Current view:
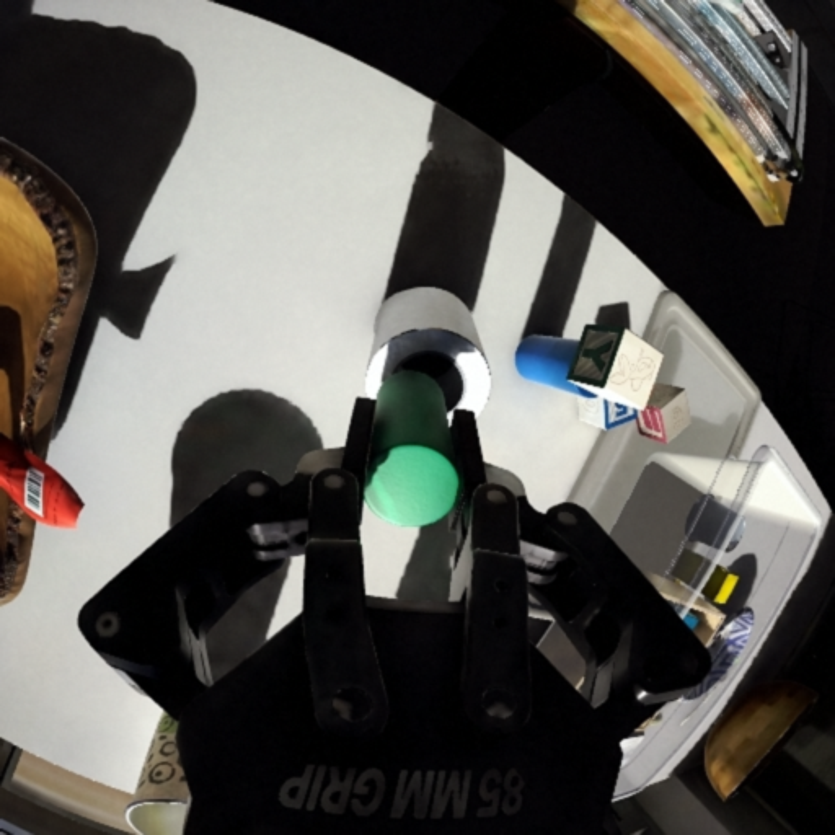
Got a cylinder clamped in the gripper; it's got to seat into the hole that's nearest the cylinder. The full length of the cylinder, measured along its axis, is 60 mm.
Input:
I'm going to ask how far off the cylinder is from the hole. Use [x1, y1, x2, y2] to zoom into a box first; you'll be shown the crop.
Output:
[270, 310, 560, 600]
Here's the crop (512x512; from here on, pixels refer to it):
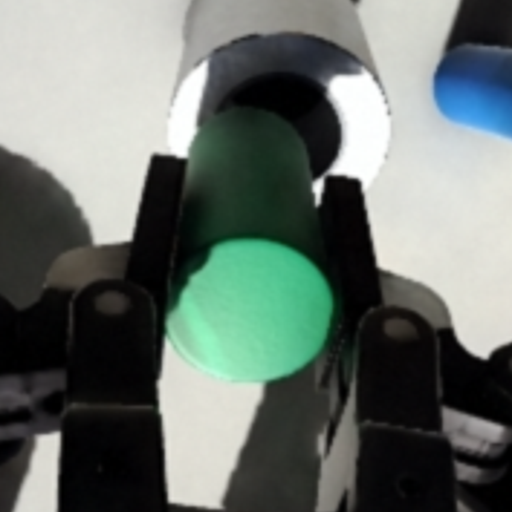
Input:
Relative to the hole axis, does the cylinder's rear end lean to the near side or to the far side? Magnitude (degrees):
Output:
near side, 9°
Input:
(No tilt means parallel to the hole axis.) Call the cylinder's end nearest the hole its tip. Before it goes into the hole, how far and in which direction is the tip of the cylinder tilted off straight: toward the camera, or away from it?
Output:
9° away from the camera
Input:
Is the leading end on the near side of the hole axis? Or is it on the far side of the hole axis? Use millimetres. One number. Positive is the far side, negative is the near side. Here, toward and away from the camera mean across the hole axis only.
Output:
4.5
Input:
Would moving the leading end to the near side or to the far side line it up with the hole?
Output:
near side
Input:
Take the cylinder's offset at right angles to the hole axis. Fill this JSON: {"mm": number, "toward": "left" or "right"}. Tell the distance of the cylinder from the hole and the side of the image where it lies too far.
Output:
{"mm": 7.7, "toward": "left"}
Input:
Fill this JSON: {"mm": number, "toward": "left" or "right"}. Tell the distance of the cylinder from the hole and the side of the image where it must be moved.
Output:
{"mm": 7.7, "toward": "right"}
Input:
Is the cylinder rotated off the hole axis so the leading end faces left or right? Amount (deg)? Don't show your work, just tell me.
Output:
left, 1°
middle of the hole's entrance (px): (279, 136)
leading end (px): (246, 166)
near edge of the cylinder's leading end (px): (245, 106)
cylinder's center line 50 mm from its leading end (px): (246, 277)
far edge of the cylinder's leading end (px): (248, 222)
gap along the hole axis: 5.7 mm
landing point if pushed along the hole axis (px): (247, 153)
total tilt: 9°
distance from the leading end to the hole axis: 9.0 mm
